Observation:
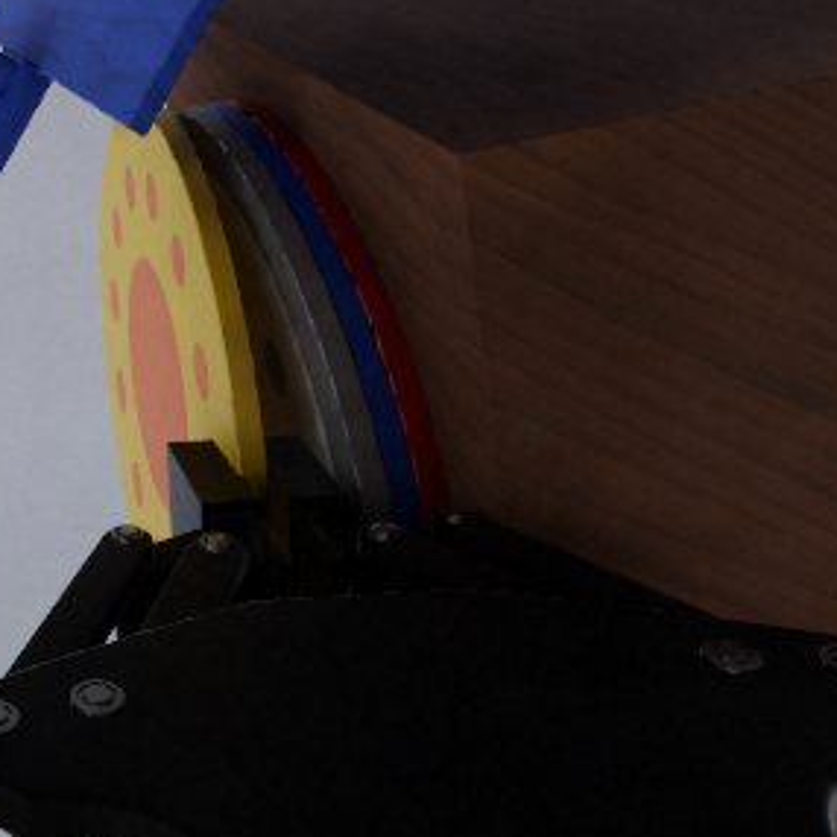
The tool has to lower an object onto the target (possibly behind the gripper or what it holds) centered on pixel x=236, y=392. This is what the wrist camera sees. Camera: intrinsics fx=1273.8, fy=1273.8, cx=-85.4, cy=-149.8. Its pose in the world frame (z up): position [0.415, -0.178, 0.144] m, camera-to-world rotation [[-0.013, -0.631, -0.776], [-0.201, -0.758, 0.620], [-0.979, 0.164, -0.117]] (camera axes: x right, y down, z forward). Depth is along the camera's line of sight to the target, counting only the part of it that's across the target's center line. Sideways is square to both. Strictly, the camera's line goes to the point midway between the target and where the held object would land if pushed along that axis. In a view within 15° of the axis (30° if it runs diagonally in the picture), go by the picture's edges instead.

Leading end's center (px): [179, 380]
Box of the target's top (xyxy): [142, 112, 378, 725]
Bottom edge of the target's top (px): [331, 723]
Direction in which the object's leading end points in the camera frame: [1.00, -0.04, 0.06]
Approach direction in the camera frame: [0.98, -0.16, 0.12]
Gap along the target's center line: 0.0075 m
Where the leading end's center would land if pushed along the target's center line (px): [221, 371]
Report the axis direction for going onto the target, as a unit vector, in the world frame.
[0.00, 0.00, -1.00]
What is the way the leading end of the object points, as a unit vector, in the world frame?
[-0.03, -0.13, -0.99]
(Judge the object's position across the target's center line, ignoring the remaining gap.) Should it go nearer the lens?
Yes
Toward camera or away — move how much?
5.5 mm toward the camera.
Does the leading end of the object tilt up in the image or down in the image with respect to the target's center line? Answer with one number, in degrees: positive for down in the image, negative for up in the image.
8
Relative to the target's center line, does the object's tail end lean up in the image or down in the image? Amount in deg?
8° up
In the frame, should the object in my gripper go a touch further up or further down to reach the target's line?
down
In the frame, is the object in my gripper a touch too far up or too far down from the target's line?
up
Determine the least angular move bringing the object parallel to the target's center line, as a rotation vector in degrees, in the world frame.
[7, -2, 0]
